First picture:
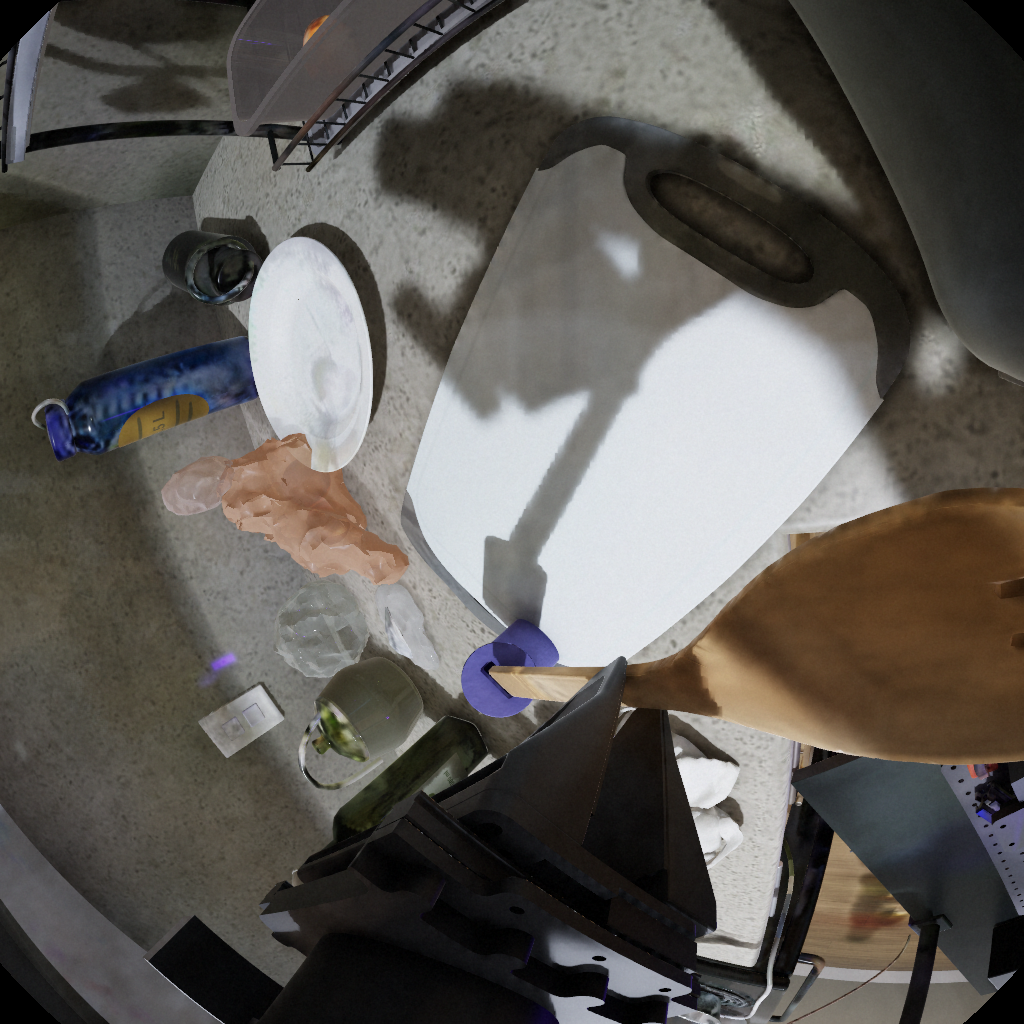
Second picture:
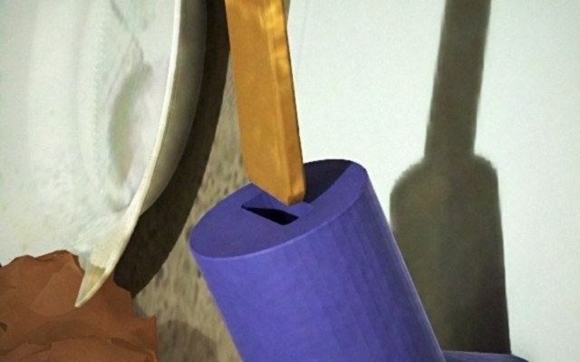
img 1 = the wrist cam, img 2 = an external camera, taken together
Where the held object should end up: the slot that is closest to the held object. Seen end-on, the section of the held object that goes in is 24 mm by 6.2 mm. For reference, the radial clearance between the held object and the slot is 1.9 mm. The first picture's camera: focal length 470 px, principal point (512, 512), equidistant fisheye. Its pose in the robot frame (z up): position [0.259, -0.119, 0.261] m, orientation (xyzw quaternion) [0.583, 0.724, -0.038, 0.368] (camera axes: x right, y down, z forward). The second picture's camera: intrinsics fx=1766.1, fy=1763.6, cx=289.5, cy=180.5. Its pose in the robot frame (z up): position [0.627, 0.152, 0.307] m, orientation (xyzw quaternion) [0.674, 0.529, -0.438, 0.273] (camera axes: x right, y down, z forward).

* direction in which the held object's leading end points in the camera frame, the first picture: [-0.28, 0.32, 0.91]
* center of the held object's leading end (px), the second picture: (276, 191)

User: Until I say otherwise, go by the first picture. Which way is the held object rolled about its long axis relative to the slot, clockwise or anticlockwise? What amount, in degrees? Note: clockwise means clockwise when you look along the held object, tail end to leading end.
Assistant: 1.0° anticlockwise
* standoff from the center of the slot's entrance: 4 mm
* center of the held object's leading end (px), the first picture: (502, 681)
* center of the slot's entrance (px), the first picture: (499, 679)
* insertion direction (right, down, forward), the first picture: [0.00, 0.31, 0.95]
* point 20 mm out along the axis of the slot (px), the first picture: (498, 681)
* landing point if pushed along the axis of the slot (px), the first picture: (502, 680)
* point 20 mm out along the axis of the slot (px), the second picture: (247, 140)
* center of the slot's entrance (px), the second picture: (276, 206)
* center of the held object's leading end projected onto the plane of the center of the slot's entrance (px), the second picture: (282, 206)

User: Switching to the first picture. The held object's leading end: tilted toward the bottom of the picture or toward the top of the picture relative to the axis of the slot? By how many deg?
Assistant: 1.1° down

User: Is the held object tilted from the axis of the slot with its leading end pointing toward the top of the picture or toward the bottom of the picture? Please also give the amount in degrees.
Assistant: 1.1° down
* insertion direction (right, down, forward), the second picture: [0.37, 0.86, 0.35]

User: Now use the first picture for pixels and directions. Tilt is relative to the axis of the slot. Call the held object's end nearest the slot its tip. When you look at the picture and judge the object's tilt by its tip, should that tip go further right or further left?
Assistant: The tip should go further right.
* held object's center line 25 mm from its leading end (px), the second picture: (265, 102)
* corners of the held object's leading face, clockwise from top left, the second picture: (246, 181), (265, 174), (307, 201), (287, 209)
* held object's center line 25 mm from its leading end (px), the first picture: (513, 682)

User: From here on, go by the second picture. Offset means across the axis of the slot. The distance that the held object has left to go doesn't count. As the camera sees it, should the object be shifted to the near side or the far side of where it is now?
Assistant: the far side

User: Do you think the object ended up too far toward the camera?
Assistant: Yes
